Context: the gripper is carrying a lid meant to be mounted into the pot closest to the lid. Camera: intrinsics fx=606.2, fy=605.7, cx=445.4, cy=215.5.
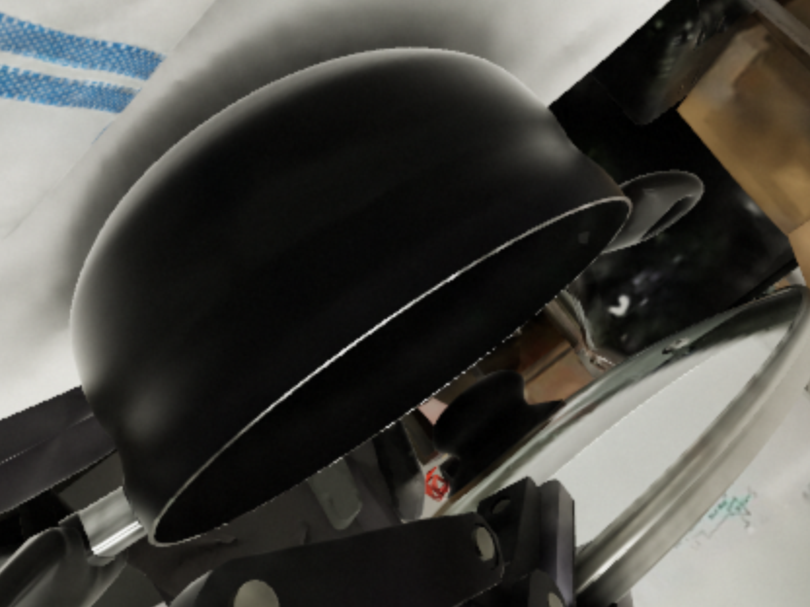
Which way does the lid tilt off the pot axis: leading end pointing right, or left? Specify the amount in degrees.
Left, 3 degrees

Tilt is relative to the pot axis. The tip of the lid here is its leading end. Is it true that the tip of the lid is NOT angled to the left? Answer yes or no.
no

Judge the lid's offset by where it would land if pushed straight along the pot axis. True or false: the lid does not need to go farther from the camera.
False

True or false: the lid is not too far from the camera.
True
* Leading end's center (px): (464, 391)
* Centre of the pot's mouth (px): (420, 370)
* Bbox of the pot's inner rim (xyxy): [153, 199, 627, 539]
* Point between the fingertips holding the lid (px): (561, 529)
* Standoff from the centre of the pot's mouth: 21.1 mm
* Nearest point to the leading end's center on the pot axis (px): (446, 410)
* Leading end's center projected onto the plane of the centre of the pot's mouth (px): (435, 349)
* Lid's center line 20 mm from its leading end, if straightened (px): (492, 433)
